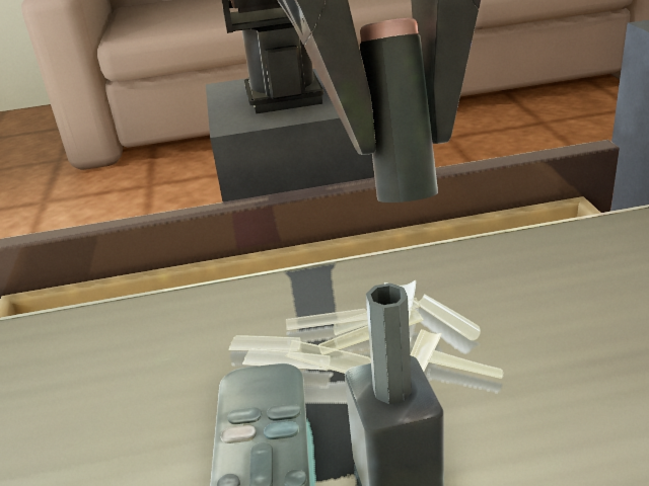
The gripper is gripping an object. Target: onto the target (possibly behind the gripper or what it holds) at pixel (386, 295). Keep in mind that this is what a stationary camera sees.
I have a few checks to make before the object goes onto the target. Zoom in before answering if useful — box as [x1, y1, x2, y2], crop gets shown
[240, 0, 640, 400]
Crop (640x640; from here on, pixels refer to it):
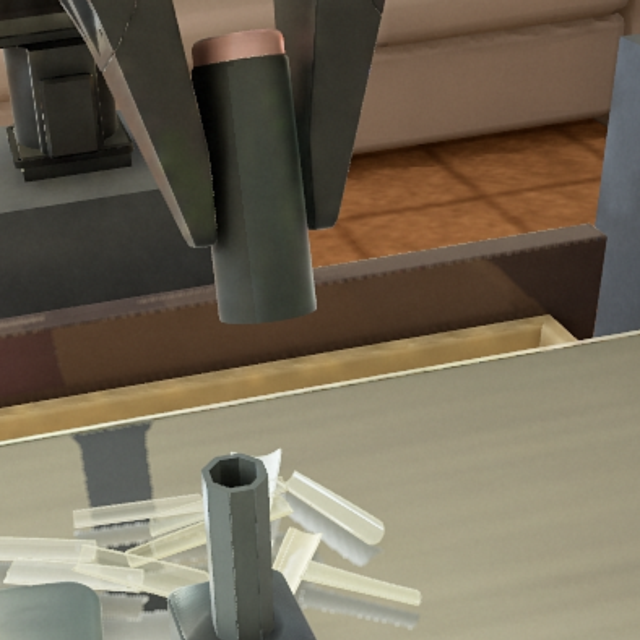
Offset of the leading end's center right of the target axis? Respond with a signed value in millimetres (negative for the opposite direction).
7.3
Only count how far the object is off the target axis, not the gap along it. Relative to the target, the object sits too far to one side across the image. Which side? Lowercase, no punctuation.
right
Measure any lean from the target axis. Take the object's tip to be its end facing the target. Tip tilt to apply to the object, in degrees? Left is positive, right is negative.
+4°
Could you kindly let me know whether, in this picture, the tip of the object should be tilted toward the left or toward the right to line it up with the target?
The tip should be tilted toward the left.
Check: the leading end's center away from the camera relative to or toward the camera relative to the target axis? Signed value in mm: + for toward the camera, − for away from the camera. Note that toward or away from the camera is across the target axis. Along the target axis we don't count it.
-1.5
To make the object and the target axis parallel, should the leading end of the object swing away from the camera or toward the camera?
Away
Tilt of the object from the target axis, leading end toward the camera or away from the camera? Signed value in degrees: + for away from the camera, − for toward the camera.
-18
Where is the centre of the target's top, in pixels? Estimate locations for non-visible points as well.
(234, 472)
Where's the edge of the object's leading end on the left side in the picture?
(219, 319)
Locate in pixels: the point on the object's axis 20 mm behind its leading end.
(254, 199)
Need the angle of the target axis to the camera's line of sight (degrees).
54
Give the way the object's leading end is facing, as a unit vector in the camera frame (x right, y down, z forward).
[0.14, 0.96, 0.23]
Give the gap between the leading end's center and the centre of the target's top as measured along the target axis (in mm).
33.2
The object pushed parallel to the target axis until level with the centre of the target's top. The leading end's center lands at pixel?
(273, 466)
